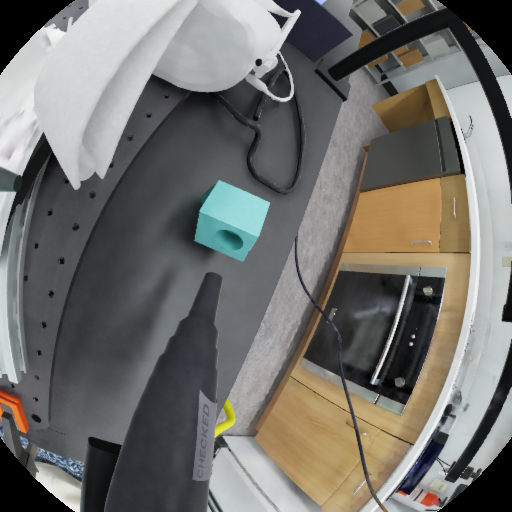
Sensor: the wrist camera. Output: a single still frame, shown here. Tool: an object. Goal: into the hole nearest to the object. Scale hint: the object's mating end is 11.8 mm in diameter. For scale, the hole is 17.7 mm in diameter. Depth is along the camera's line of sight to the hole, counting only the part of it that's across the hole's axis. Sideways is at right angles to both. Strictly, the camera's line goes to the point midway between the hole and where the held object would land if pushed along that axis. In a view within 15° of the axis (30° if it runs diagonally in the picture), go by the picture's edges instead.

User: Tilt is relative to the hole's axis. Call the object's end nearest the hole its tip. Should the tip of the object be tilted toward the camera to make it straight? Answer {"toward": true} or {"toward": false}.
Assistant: {"toward": true}

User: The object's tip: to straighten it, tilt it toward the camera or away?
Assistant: Toward, by 6°.

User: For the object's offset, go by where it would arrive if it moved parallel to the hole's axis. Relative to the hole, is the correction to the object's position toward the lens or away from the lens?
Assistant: Toward the lens

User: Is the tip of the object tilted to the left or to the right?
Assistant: The tip is tilted to the left.

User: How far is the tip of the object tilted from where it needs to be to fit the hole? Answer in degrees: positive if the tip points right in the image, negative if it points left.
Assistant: -5°

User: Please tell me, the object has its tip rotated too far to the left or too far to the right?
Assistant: Too far to the left.
